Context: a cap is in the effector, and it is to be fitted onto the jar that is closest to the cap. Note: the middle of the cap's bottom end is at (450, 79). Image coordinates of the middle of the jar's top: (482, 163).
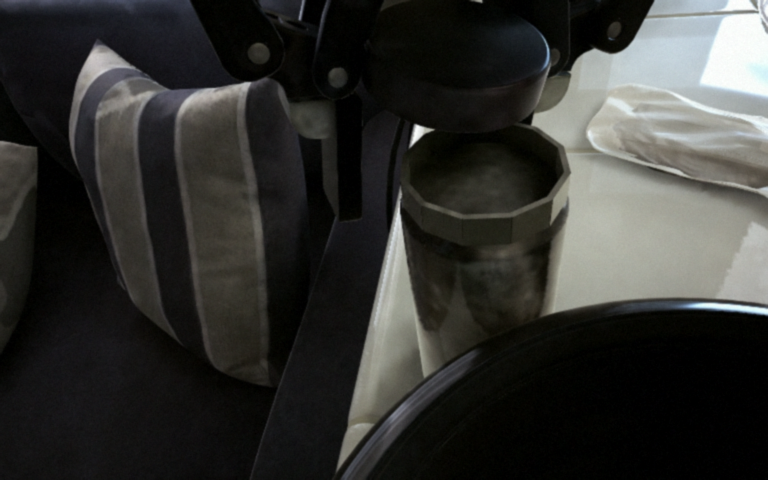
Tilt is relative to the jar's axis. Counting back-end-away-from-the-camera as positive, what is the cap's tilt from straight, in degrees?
-3 degrees
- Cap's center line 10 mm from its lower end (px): (457, 41)
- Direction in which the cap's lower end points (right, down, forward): [-0.07, 0.67, 0.74]
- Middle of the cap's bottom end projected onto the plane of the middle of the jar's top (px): (451, 113)
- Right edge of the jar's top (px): (569, 159)
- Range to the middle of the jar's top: 12.7 cm

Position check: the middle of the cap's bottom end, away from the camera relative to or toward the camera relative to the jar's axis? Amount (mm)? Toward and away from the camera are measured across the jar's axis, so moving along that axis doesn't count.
Away, 23 mm

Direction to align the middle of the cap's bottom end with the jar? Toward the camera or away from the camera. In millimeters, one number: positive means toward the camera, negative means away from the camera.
+23

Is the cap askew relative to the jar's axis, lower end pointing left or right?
Left

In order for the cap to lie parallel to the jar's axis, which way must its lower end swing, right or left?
Right
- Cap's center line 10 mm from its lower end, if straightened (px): (448, 40)
